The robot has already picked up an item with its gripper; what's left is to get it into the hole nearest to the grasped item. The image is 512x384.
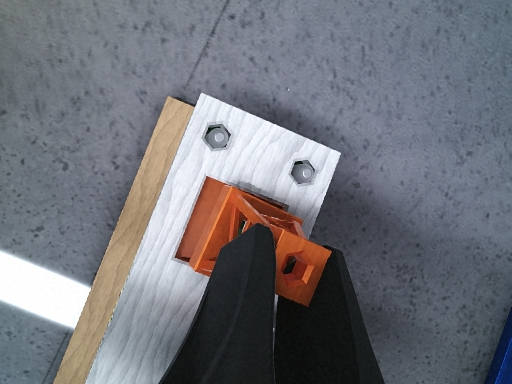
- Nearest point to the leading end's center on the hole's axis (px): (233, 233)
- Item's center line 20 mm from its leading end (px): (265, 252)

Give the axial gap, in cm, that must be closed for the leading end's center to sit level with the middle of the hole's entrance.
Unclear when looking along the axis: roughly 0 to 1.6 cm. A side view would settle it.
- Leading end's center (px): (242, 240)

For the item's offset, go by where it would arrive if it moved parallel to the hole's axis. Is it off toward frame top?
No

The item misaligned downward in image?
Yes
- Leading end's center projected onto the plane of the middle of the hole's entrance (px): (240, 238)

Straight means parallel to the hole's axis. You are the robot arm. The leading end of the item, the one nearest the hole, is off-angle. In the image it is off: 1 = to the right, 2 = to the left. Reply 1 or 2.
2

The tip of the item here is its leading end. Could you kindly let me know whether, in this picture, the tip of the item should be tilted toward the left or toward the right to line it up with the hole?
The tip should be tilted toward the right.

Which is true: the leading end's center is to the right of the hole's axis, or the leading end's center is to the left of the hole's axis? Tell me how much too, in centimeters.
0.3 cm right
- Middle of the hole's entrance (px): (231, 232)

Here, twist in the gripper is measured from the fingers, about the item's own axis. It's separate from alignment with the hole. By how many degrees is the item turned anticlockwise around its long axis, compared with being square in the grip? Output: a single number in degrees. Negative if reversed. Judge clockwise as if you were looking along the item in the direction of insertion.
-2

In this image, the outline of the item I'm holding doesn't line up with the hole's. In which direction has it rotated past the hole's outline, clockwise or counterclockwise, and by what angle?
Clockwise, 3°.

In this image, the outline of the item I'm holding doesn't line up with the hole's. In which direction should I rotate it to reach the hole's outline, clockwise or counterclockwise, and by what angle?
Counterclockwise, 3°.

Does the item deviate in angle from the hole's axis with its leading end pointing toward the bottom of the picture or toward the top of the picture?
Up
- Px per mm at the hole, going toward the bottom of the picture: 2.8
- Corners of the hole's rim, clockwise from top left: (206, 173), (287, 206), (256, 288), (172, 258)
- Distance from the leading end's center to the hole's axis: 0.4 cm
